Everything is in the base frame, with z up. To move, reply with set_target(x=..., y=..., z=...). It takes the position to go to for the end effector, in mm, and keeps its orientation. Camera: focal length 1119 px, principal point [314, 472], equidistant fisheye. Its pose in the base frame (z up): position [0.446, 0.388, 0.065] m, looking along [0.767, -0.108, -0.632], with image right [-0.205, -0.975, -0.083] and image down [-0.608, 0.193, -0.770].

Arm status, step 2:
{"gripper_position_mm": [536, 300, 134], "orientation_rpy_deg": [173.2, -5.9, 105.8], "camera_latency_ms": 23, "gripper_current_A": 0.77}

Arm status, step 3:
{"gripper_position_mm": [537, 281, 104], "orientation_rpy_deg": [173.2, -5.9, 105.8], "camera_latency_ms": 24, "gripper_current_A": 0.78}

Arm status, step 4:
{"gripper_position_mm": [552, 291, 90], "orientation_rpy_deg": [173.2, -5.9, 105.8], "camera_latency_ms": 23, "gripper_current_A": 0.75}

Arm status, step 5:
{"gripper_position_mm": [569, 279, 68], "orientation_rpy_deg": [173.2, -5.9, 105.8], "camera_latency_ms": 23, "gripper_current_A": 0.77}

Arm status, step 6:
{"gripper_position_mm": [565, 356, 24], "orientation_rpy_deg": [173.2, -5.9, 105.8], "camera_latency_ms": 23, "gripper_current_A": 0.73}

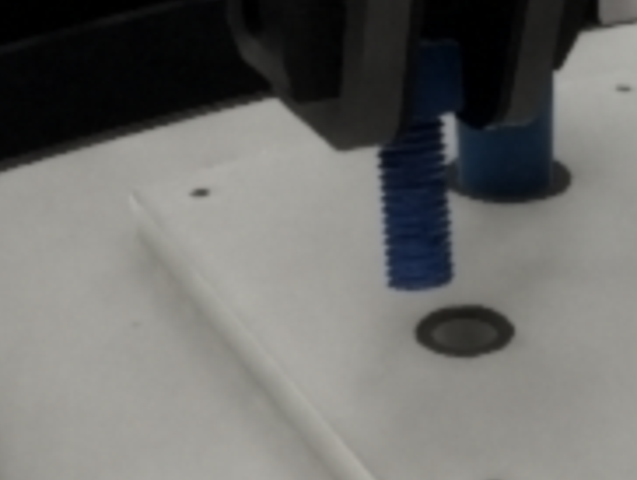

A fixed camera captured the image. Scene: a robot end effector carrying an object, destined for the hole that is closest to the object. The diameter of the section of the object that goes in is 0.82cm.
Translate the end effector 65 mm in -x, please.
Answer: set_target(x=500, y=356, z=24)

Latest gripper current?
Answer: 0.73 A

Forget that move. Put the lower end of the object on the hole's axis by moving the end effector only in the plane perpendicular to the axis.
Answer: set_target(x=570, y=349, z=24)
